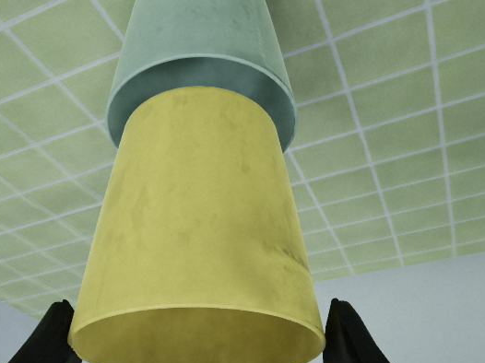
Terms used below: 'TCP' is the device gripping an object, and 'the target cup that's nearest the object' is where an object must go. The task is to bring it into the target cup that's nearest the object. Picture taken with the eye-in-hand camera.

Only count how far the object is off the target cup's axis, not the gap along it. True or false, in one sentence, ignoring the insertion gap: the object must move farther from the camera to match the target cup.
True, it must move farther from the camera.
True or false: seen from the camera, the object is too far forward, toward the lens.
True
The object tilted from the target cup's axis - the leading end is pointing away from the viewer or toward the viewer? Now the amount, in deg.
0°
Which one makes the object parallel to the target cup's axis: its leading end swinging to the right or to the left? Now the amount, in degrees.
Left, 1°
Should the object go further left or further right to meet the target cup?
right
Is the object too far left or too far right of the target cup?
left
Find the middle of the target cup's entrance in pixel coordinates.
(202, 129)
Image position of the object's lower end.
(200, 135)
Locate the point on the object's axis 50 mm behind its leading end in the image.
(199, 253)
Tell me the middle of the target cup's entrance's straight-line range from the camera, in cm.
20.7 cm
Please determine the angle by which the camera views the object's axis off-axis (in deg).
50°
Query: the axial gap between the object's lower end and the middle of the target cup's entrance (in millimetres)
7.2 mm
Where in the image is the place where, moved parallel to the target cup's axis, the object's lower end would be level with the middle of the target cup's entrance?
(200, 120)
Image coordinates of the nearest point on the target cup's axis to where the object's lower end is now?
(202, 144)
